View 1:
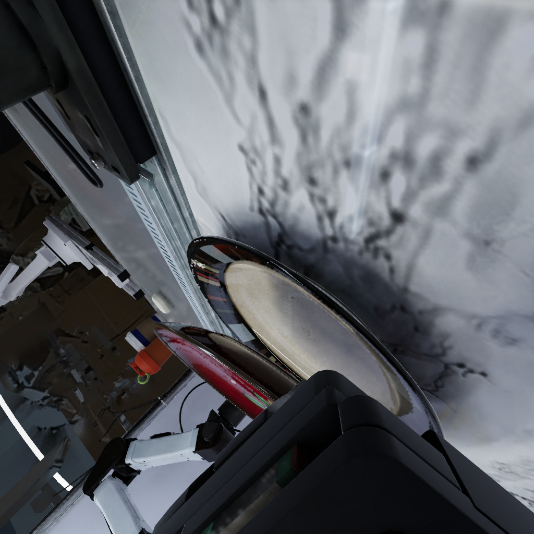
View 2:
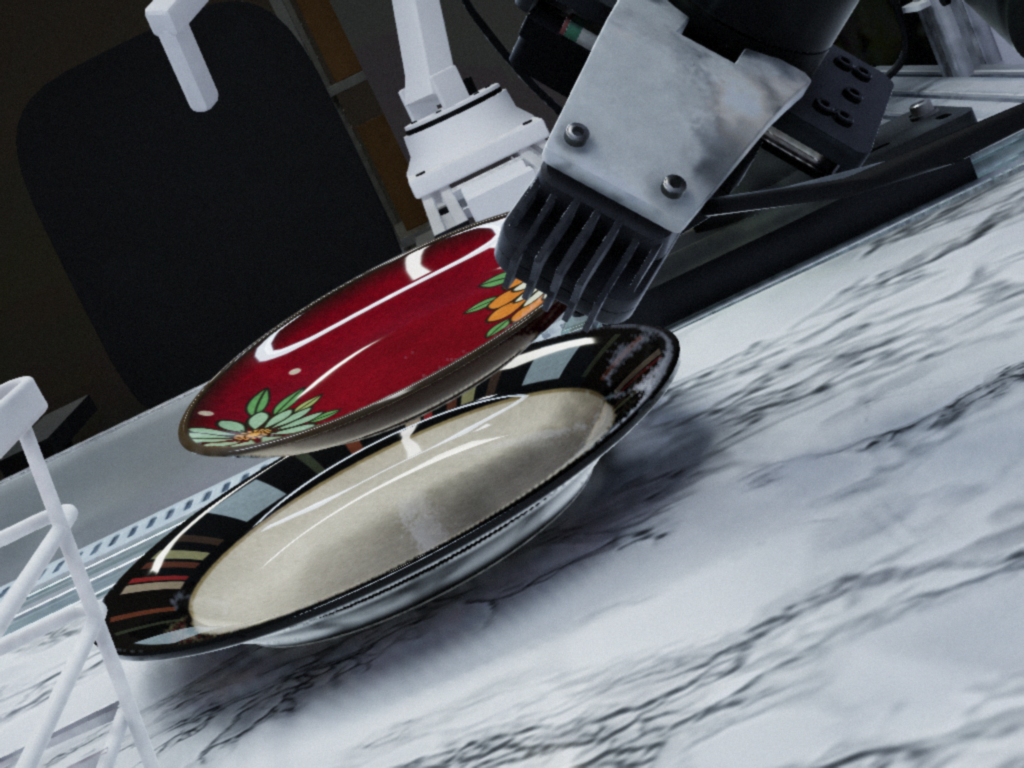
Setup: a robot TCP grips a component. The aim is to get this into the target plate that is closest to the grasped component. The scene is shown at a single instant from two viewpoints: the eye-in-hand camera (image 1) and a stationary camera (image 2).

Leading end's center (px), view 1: (271, 381)
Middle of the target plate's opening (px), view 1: (290, 354)
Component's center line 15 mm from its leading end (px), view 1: (258, 401)
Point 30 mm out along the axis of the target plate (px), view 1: (265, 385)
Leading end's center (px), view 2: (421, 366)
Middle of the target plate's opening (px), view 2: (383, 470)
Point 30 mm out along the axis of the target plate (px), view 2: (345, 395)
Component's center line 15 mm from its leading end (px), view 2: (401, 328)
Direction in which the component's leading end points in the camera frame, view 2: [0.43, 0.84, 0.32]
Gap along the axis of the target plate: 29.6 mm
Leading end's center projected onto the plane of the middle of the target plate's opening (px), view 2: (458, 442)
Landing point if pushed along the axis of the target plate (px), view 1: (299, 346)
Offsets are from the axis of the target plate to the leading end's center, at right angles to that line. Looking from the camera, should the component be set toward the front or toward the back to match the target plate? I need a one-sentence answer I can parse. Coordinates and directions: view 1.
It should be set toward the back.
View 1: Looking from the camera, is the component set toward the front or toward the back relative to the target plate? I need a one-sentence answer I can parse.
It is set toward the front.
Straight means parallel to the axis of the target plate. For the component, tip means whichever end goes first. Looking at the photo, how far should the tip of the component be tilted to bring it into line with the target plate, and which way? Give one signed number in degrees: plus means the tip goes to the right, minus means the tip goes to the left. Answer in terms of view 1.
6°
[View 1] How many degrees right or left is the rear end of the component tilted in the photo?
6° right.
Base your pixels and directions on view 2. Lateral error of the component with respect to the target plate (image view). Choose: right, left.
Right
